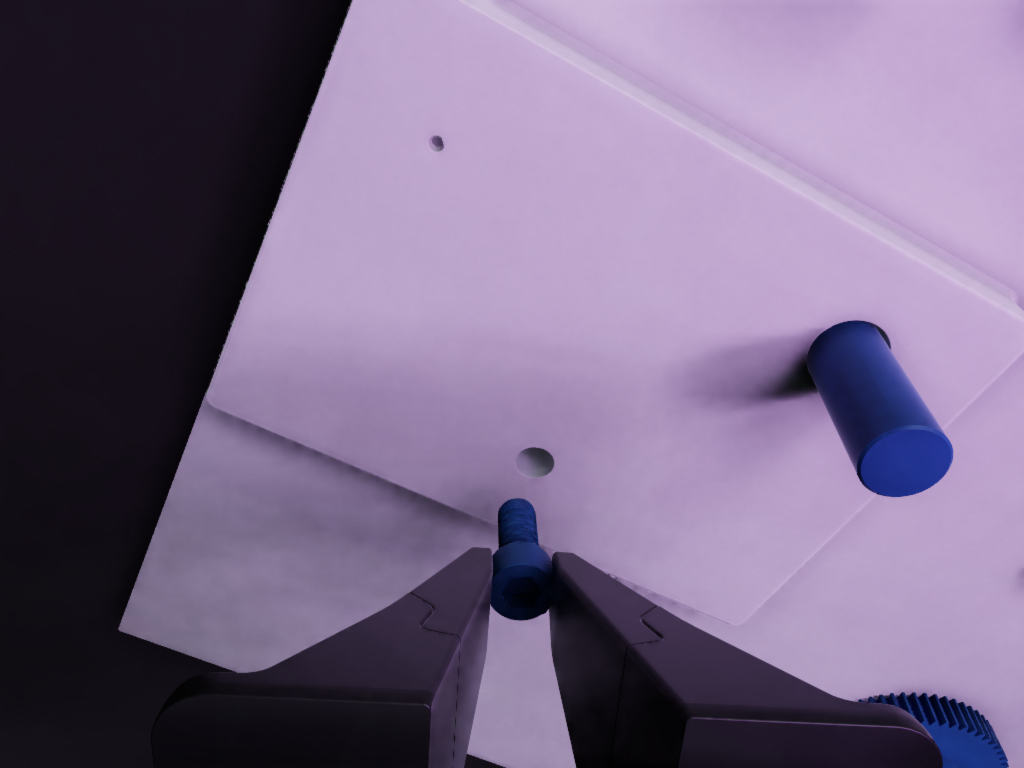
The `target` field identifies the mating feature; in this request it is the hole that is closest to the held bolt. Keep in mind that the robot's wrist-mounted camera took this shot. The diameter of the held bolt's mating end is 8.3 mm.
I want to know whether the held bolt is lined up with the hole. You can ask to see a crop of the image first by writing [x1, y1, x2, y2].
[390, 410, 620, 640]
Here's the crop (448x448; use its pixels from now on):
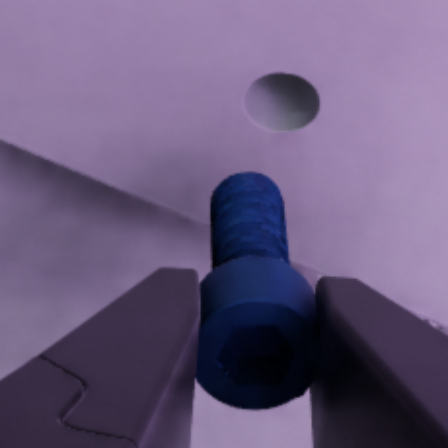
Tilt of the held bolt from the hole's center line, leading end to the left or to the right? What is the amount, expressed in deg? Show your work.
Leading end at (246,203)
20 mm back along its center line: (255,308)
If it were straight, that would be at (236,337)
The difference has a component of 16.7 px to the right
At about 9.89 px/mm, that's 16.7 / 9.89 = 1.7 mm
Its rear end leans asin(1.7 / 20) = 5° that way, so its leading end points to the left
So: left, 5 degrees
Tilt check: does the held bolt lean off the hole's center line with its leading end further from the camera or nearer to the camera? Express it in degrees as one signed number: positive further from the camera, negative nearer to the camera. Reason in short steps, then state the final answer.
If it were straight, the held bolt would be seen about 42° from end-on
It's seen about 31° from end-on
Its rear end leans 42 - 31 = 11° nearer to the camera, so its leading end points further from the camera
So: 11
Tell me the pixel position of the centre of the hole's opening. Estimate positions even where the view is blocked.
(281,103)
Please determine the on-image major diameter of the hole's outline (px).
74 px
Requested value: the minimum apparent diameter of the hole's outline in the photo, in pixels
58 px
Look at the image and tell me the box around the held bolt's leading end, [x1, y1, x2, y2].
[210, 171, 283, 235]
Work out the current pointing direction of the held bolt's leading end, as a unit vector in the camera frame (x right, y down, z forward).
[-0.04, -0.38, 0.92]
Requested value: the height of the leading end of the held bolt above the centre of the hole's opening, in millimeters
17.8 mm
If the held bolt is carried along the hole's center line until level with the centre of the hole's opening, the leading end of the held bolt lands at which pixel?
(254,104)
